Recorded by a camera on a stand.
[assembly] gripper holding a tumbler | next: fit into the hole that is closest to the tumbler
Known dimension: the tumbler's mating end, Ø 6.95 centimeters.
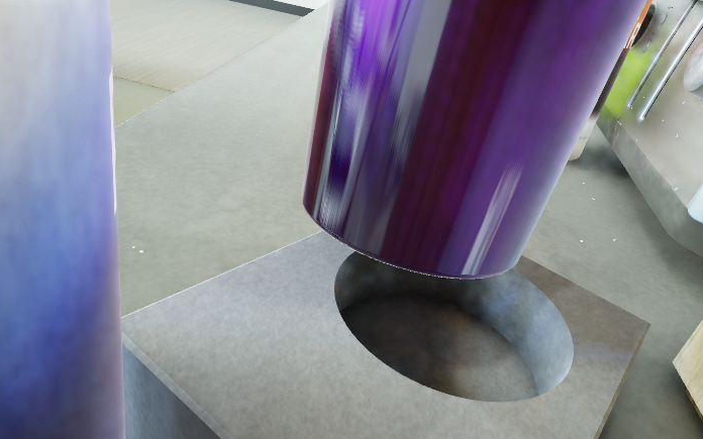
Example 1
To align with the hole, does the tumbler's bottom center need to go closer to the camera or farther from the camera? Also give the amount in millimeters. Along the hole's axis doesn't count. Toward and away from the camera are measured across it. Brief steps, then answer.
Bottom at [409, 221], hole at [453, 304]
Gap along the axis ≈ 15.7 mm
Pushed straight in, it lands at [397, 263]
Its miss has a component of 20.2 px farther from the camera
Scale that way ≈ 1.82 px/mm
Offset = 20.2 / 1.82 = 11.1 mm
Answer: Closer, 11.1 mm
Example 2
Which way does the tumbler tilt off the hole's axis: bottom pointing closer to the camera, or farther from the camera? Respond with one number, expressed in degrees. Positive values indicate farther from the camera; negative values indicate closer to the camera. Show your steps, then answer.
Bottom at [409, 221]
50 mm back along its center line: [462, 51]
If it were straight, that would be at [459, 53]
The difference has a component of 4.1 px farther from the camera
At about 0.74 px/mm, that's 4.1 / 0.74 = 5.5 mm
Its top leans asin(5.5 / 50) = 6° that way, so its bottom points closer to the camera
Answer: -6
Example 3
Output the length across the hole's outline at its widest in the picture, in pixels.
251 px
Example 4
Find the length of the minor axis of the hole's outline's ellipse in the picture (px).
144 px
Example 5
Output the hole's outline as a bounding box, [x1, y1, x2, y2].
[334, 237, 573, 402]
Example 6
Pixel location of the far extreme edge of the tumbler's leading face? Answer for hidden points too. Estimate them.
[425, 191]
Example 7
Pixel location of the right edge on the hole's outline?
[573, 346]
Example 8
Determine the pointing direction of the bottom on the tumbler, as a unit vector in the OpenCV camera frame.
[-0.25, 0.87, 0.41]
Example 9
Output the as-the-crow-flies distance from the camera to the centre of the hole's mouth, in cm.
15.6 cm
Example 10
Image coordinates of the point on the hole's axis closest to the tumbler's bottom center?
[470, 261]
